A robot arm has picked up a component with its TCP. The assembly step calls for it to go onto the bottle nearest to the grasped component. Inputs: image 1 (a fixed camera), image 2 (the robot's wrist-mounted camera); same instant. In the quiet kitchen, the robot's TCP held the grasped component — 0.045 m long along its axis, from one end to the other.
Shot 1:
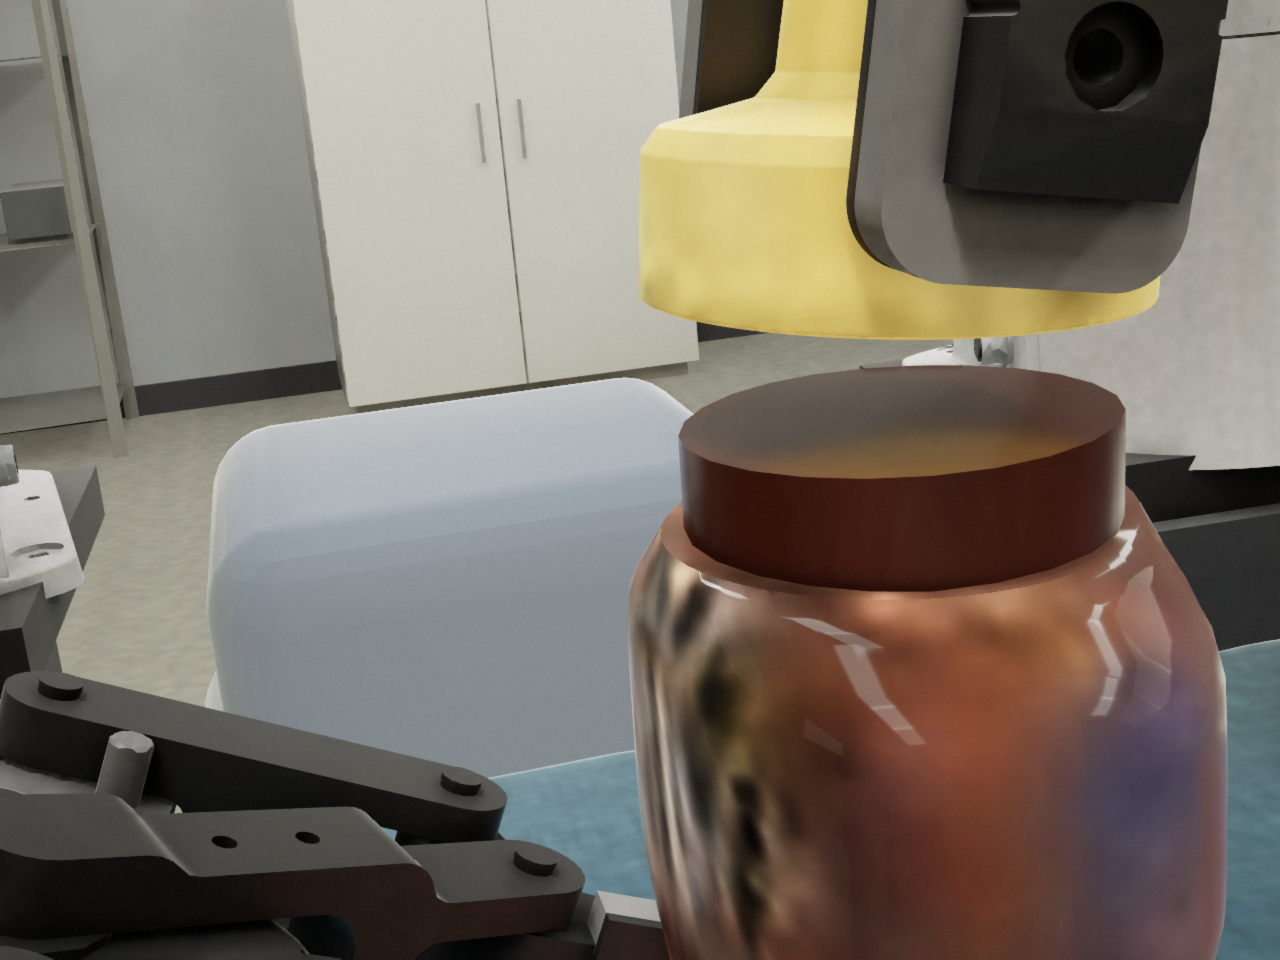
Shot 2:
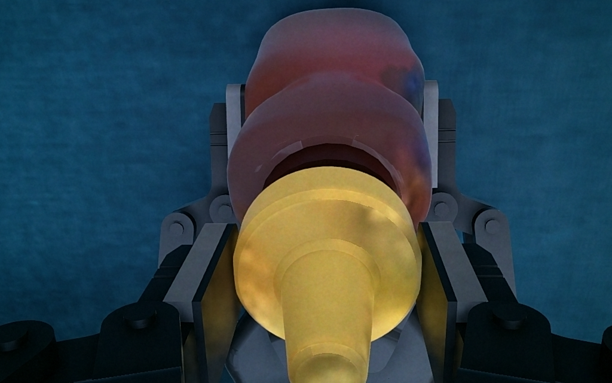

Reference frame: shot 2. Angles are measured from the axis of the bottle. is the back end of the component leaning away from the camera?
no

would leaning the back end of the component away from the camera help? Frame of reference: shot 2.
yes

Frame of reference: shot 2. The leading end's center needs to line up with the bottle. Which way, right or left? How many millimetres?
right, 0.3 mm

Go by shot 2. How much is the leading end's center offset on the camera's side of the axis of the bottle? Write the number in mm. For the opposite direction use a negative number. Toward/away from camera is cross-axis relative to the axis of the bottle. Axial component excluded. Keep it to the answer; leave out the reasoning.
0.3

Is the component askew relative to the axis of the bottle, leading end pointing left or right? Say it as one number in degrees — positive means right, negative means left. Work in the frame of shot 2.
-1
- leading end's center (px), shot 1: (892, 298)
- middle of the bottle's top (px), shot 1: (895, 412)
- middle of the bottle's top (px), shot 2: (329, 224)
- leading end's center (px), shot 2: (327, 245)
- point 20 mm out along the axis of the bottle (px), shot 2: (328, 273)
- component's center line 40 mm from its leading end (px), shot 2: (326, 366)
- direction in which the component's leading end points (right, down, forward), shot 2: [0.03, -0.46, 0.89]
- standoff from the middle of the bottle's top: 9.6 mm
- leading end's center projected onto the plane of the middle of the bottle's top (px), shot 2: (327, 223)
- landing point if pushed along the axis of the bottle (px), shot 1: (897, 411)

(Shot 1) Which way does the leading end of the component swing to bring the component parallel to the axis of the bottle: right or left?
right

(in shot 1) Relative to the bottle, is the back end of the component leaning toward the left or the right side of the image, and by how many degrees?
Toward the right side, 3 degrees

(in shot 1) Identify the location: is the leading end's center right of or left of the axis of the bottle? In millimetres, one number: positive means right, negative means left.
0.2

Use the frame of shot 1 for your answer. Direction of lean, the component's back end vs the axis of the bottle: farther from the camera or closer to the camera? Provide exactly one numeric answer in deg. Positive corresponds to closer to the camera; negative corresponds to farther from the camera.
0

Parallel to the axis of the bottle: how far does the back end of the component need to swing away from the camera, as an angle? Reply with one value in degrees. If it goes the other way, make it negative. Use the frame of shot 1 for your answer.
0
